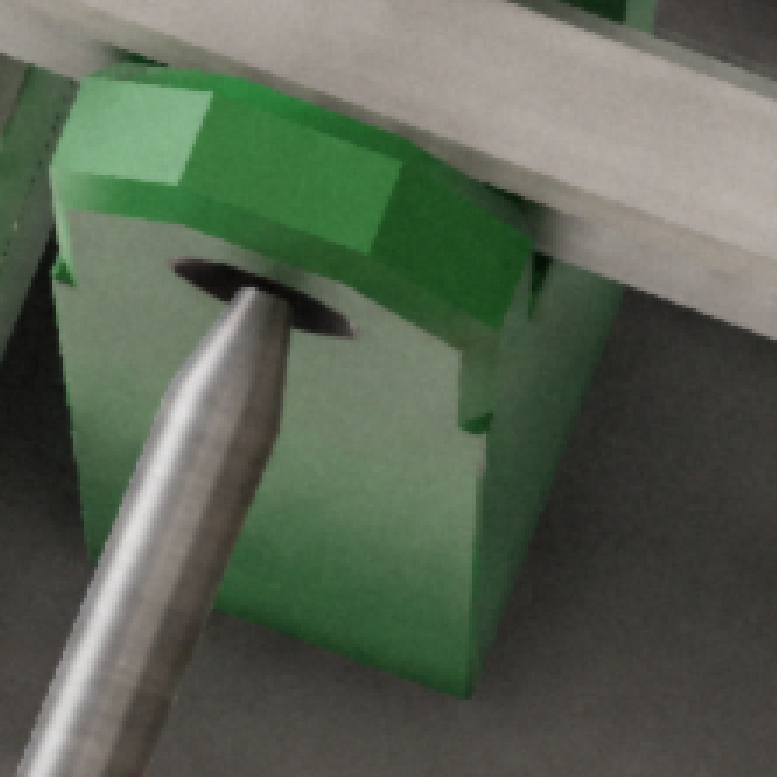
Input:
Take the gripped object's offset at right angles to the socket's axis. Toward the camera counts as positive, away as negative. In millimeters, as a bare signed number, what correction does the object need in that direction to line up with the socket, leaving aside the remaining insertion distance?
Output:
-6.4
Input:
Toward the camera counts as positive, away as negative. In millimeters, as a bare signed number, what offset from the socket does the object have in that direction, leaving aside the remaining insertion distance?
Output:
6.4
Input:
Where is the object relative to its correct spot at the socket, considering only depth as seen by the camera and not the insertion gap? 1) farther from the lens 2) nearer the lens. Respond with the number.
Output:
2
